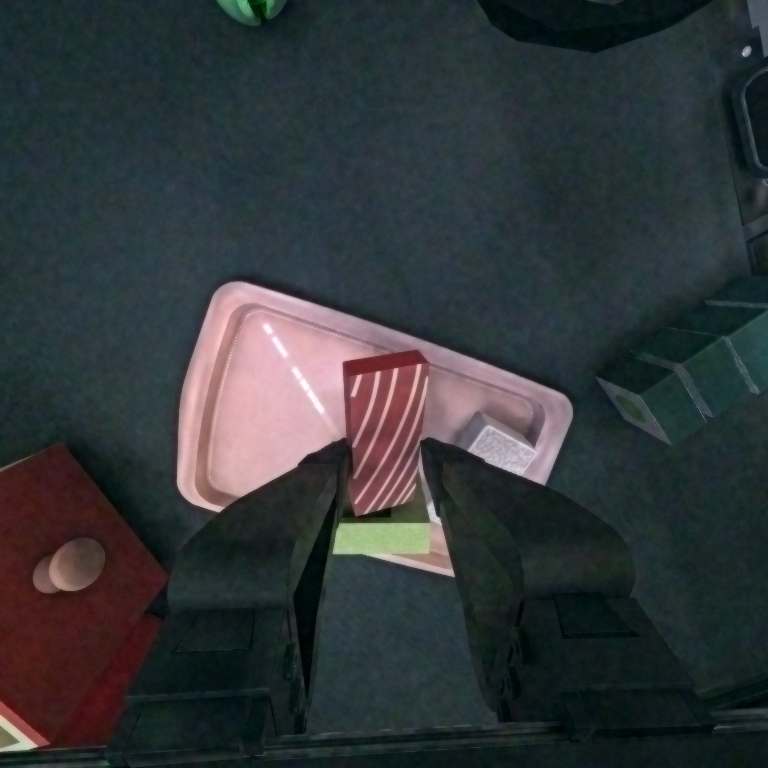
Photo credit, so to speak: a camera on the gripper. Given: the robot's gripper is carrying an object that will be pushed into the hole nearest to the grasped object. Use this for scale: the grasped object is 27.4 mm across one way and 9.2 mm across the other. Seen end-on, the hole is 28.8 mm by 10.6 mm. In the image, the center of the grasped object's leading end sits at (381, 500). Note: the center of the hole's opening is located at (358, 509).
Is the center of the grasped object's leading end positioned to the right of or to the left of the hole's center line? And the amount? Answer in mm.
Right, 10.3 mm
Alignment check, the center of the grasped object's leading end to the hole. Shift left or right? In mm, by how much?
Left, 10.3 mm
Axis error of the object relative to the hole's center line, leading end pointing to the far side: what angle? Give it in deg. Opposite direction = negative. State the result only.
+17
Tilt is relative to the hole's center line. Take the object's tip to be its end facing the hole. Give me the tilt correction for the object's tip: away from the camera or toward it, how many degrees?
Toward the camera, 17°
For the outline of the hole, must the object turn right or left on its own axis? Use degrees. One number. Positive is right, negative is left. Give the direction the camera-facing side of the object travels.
-18
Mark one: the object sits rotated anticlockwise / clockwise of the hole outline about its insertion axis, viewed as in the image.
anticlockwise
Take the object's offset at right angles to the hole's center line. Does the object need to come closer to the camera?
Yes.
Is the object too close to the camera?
No.
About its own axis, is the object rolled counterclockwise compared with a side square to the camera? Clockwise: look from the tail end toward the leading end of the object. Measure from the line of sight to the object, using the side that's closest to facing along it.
Yes
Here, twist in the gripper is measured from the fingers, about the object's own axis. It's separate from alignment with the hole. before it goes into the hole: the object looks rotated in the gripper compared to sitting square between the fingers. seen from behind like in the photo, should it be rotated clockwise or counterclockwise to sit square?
clockwise
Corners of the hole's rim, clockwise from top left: (328, 502), (390, 501), (391, 517), (324, 517)
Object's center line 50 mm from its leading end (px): (384, 415)
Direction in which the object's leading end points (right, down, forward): [-0.02, 0.82, 0.57]
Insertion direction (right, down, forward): [-0.01, 0.95, 0.30]
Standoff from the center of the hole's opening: 3.3 mm
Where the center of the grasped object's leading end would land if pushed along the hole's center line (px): (381, 506)
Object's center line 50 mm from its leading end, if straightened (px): (382, 395)
